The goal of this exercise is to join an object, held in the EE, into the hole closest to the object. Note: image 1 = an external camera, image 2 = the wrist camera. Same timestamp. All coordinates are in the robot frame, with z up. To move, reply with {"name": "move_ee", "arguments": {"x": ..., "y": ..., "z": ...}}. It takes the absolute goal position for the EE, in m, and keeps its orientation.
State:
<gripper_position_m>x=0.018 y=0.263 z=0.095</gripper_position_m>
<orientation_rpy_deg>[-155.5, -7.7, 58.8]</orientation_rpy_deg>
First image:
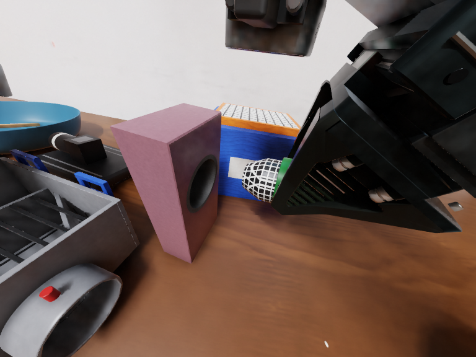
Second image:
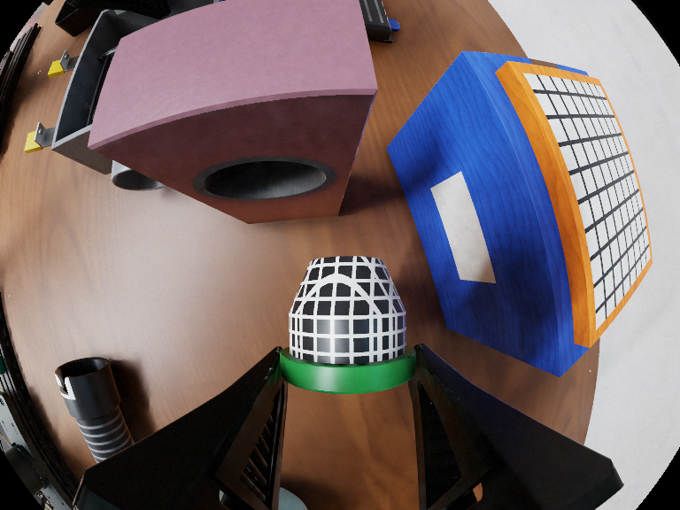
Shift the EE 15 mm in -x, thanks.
{"name": "move_ee", "arguments": {"x": 0.003, "y": 0.263, "z": 0.095}}
